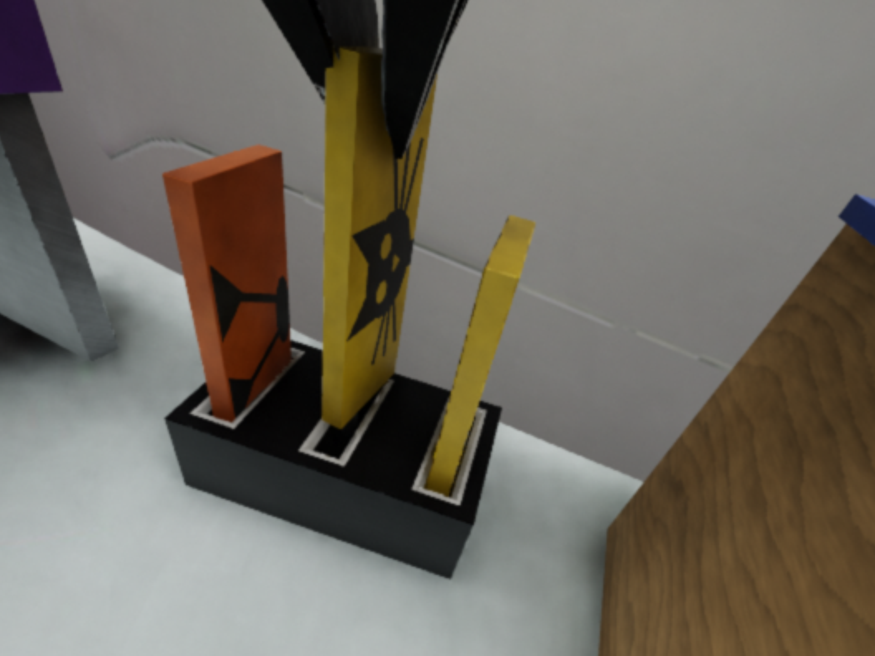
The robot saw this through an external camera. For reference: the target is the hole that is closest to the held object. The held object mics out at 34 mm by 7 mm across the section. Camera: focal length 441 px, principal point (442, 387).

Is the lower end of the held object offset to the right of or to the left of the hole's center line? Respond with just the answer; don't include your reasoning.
right
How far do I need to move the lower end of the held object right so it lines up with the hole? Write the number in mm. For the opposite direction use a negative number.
-2.7
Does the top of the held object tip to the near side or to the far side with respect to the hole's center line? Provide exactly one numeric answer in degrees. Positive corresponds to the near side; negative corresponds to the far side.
-0.8
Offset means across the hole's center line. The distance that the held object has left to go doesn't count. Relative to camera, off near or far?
Far
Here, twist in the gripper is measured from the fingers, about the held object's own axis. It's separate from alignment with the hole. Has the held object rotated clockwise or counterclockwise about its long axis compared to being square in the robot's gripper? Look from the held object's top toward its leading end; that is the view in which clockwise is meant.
clockwise
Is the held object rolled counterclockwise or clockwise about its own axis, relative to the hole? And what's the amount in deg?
9.4° clockwise
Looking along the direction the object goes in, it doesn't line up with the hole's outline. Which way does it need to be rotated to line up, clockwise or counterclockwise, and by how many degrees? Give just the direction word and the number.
counterclockwise 9.4
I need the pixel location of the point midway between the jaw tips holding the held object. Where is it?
(382, 145)
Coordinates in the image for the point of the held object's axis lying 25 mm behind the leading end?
(366, 331)
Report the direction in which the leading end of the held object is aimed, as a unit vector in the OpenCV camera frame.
[-0.18, 0.76, 0.63]
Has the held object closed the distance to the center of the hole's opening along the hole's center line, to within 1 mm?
yes
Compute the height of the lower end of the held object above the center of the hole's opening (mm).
0.6
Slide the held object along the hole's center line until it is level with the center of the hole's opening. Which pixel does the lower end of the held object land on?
(361, 396)
